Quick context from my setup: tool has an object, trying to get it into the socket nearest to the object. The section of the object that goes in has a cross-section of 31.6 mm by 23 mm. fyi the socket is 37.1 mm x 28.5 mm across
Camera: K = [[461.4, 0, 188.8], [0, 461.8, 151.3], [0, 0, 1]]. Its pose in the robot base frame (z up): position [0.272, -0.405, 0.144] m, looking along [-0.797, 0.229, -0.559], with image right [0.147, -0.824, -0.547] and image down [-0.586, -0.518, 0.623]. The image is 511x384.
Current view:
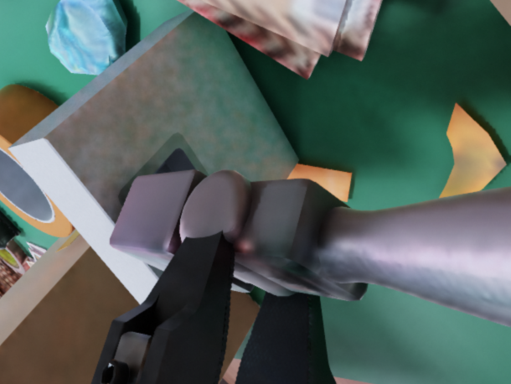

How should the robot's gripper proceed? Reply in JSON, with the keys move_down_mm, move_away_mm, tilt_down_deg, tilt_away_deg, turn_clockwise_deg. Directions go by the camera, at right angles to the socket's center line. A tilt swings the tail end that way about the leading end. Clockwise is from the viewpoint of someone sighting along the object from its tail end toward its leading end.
{"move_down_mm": -6.2, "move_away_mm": 17.0, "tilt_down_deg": 0, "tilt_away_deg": 4, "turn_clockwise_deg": 22}
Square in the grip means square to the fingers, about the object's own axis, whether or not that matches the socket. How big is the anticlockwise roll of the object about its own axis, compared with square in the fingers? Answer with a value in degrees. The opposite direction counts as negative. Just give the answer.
0.2
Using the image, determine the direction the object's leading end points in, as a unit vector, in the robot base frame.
[-0.78, 0.62, -0.06]
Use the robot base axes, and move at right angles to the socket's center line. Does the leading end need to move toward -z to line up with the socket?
Yes
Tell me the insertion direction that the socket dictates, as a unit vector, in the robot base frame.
[-0.75, 0.66, 0.00]
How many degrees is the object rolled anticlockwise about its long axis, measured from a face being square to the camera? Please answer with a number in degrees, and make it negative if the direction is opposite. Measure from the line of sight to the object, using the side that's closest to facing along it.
-20.1
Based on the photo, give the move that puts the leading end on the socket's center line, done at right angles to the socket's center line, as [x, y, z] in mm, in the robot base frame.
[-5.0, -5.7, -16.4]
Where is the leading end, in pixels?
(159, 229)
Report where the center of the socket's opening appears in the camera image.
(184, 210)
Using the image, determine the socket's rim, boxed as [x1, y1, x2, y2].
[129, 145, 230, 277]
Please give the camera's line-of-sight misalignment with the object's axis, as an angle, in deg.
33.0°
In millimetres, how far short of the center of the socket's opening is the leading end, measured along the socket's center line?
8.0 mm
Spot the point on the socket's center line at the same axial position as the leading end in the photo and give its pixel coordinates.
(199, 210)
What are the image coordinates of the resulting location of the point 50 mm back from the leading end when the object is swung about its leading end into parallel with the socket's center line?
(289, 235)
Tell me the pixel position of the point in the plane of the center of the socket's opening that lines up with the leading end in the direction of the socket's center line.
(144, 228)
